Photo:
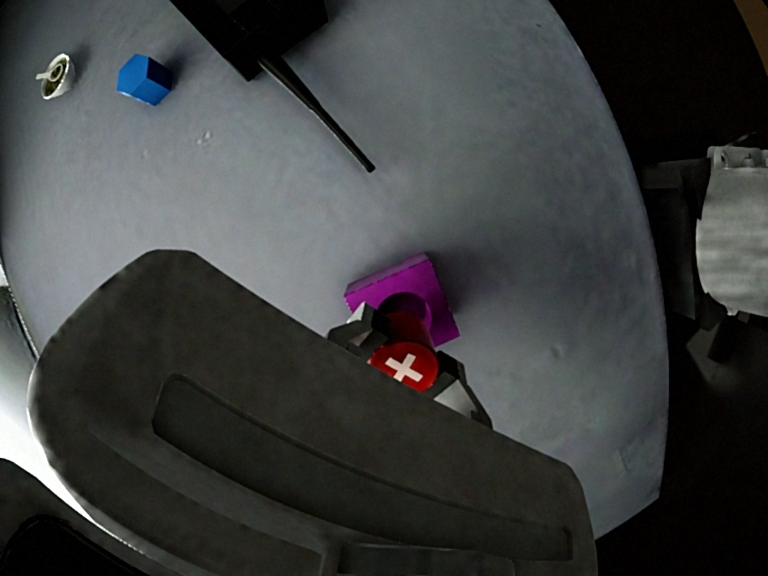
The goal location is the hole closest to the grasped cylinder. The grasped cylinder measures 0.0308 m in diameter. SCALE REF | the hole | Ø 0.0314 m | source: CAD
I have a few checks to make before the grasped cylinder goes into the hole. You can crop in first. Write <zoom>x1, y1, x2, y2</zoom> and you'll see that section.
<zoom>340, 270, 460, 390</zoom>
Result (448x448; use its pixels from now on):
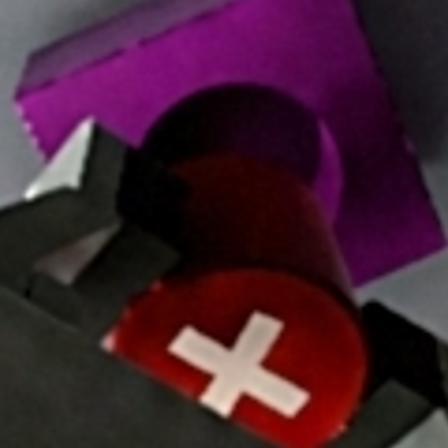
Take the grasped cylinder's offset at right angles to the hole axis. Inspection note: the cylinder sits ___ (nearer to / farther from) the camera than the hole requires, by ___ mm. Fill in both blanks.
Farther from, 5 mm
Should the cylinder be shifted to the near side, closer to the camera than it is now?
Yes
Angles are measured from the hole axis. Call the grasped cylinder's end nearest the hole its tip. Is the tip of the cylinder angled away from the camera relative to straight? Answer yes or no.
no
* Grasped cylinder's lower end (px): (222, 253)
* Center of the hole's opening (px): (236, 186)
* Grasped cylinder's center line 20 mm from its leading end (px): (234, 329)
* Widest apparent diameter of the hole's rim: 213 px
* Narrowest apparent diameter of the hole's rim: 200 px
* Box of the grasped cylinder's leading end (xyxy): [111, 151, 332, 347]
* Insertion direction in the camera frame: [-0.04, -0.22, 0.98]
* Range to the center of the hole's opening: 18.1 cm
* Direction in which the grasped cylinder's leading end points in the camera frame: [-0.03, -0.33, 0.94]
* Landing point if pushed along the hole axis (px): (215, 221)
